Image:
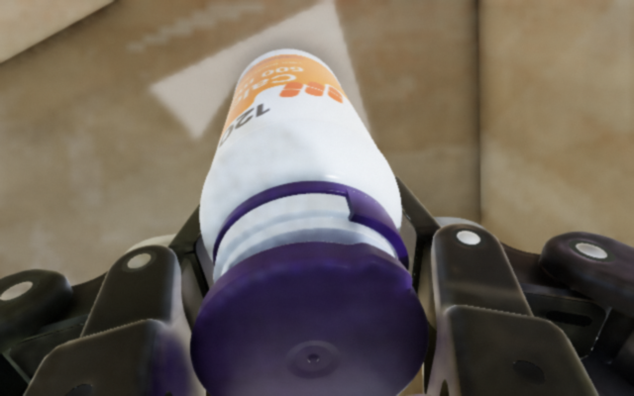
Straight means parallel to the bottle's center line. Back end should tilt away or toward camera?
away

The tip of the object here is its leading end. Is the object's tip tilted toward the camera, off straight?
No.

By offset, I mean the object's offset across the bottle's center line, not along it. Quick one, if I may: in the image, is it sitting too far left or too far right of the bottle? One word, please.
left

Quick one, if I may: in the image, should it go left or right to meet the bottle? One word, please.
right

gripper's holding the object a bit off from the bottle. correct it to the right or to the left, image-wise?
to the right

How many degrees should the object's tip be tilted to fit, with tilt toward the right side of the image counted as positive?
-2°

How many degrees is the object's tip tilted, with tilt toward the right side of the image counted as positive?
2°

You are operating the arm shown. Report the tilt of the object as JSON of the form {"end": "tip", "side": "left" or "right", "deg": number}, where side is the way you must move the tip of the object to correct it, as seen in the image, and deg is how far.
{"end": "tip", "side": "left", "deg": 2}
